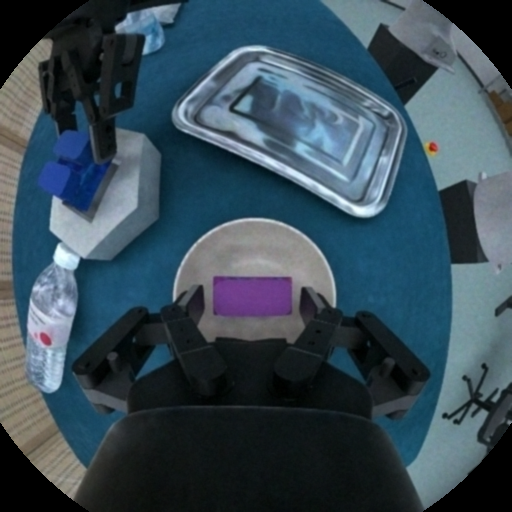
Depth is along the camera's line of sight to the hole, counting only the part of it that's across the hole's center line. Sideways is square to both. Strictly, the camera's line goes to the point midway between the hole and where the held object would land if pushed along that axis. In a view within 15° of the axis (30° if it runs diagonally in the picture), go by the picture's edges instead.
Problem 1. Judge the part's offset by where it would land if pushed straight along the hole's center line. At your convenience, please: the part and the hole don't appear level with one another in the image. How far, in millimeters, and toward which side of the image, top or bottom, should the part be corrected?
Toward the bottom, 6.2 mm
